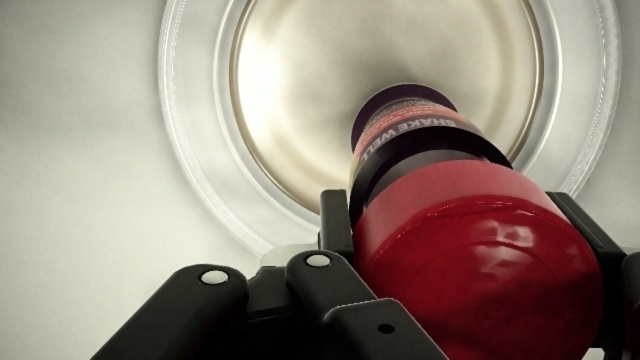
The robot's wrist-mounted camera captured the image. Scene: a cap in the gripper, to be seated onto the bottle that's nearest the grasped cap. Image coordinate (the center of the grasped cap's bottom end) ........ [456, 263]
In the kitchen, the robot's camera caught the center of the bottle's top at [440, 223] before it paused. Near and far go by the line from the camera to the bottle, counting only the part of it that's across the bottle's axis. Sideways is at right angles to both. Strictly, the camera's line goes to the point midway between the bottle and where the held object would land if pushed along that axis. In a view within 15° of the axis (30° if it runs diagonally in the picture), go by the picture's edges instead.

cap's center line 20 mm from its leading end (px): [477, 311]
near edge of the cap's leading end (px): [419, 167]
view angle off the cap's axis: 30°
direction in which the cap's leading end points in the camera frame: [-0.01, -0.35, 0.94]

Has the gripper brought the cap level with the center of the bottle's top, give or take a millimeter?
no
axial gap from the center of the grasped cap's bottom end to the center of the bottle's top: 34.1 mm
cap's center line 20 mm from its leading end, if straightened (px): [472, 304]
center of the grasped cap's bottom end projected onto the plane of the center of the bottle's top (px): [436, 213]
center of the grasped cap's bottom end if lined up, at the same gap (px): [460, 275]

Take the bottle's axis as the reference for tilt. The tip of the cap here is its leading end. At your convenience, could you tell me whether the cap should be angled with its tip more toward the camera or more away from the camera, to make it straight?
Away

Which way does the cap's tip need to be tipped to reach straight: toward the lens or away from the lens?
Away from the lens, by 5°.

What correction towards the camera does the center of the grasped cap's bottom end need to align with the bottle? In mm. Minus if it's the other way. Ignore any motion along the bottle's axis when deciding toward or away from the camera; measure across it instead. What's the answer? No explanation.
-3.0

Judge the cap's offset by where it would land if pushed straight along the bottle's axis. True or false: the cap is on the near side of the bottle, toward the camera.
True
